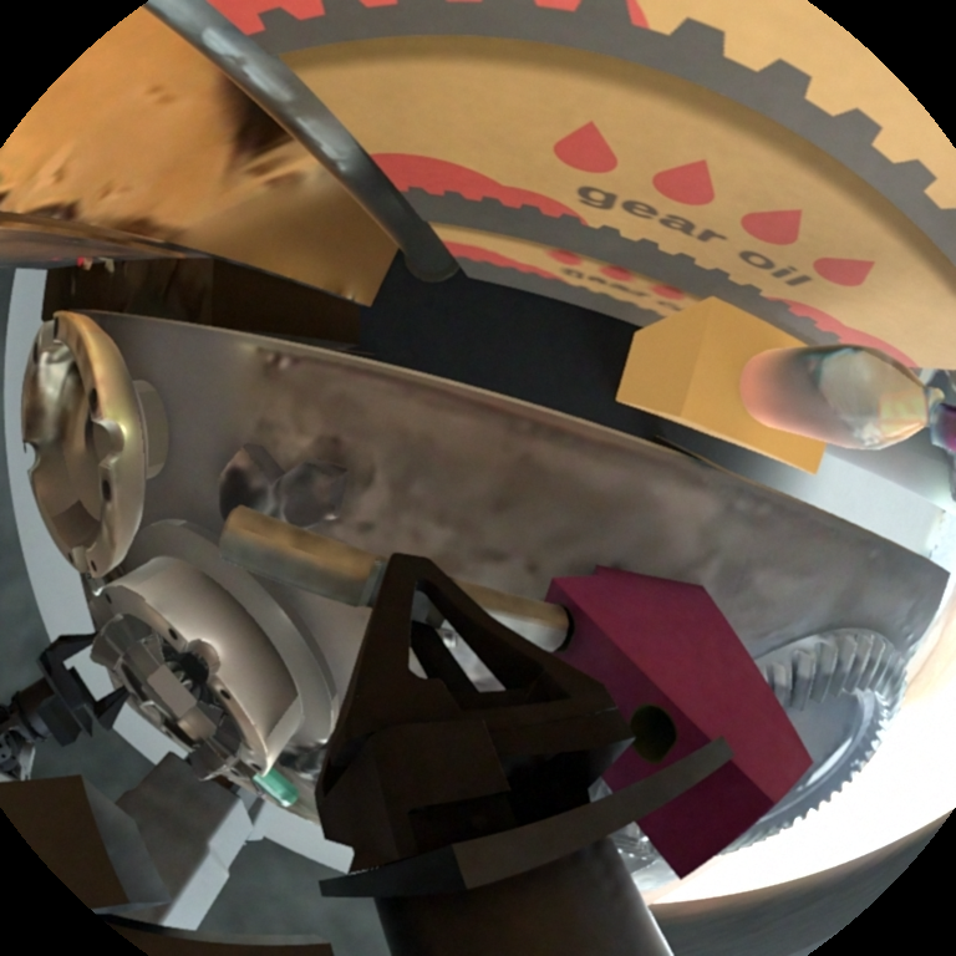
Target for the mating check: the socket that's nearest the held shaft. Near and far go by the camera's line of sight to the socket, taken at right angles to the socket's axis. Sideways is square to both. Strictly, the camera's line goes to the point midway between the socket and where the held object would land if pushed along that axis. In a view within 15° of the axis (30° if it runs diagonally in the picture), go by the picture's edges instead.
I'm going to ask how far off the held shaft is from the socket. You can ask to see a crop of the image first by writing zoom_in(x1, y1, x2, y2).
zoom_in(360, 530, 640, 810)
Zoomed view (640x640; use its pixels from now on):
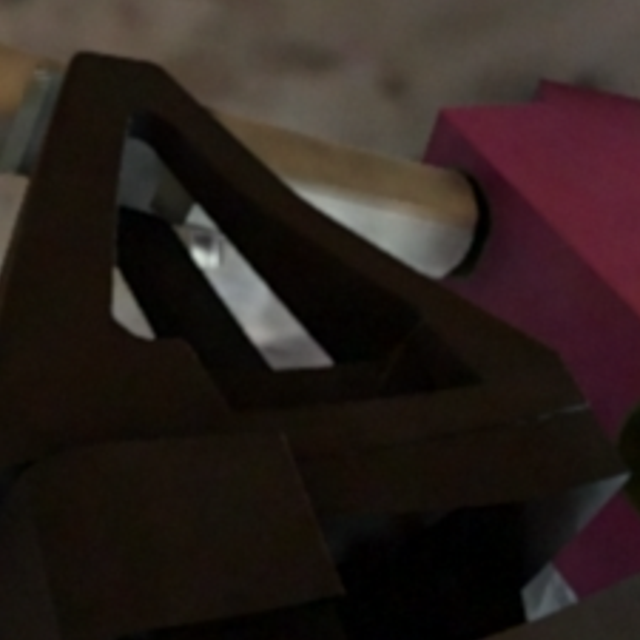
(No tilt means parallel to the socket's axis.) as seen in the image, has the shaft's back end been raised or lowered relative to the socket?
it's been raised.
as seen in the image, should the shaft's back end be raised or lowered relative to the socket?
it should be lowered.
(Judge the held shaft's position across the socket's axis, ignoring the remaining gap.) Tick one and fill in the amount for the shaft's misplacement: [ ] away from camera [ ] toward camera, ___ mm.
Toward camera, 2.1 mm
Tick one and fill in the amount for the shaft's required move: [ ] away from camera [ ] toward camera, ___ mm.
Away from camera, 2.1 mm
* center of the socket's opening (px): (456, 223)
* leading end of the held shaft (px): (447, 226)
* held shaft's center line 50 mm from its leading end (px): (190, 166)
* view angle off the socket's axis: 54°
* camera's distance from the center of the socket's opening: 17.4 cm
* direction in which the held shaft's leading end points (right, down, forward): [0.89, 0.34, 0.30]
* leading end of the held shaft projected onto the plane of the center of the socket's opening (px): (463, 224)
